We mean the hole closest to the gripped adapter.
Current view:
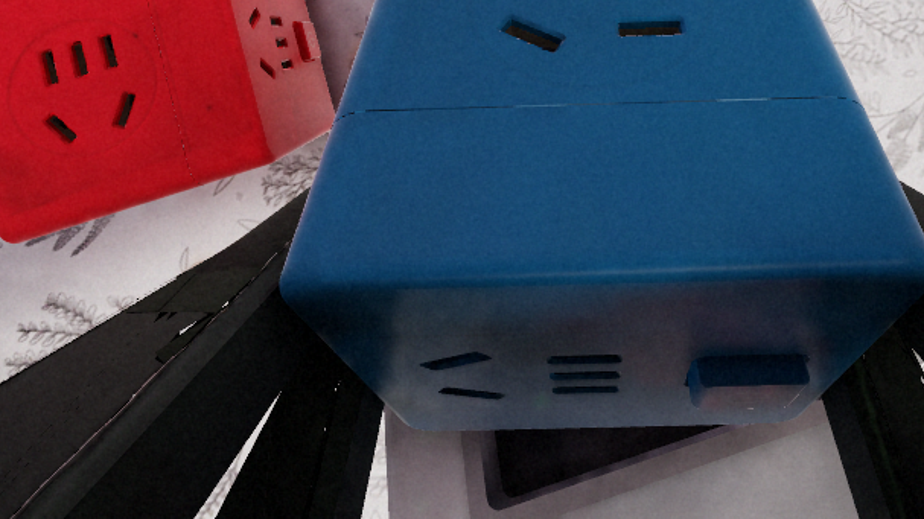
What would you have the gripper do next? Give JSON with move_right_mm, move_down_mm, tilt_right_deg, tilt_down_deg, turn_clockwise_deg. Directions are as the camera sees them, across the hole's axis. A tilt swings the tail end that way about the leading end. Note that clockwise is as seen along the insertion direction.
{"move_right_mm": 5.0, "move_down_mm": 1.0, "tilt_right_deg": -1, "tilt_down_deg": 10, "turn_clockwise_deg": -13}
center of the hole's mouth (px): (618, 252)
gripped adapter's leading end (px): (593, 235)
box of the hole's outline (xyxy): [442, 77, 848, 514]
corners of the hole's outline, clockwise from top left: (442, 146), (705, 77), (848, 390), (488, 514)

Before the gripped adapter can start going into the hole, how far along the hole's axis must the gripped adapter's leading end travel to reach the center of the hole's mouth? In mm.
Hard to tell from nearly end-on: probably 0 to 13 mm. A look from the side would help.
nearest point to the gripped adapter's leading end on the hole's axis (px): (620, 241)
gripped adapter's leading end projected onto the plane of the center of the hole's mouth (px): (593, 247)
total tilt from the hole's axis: 10.5 deg
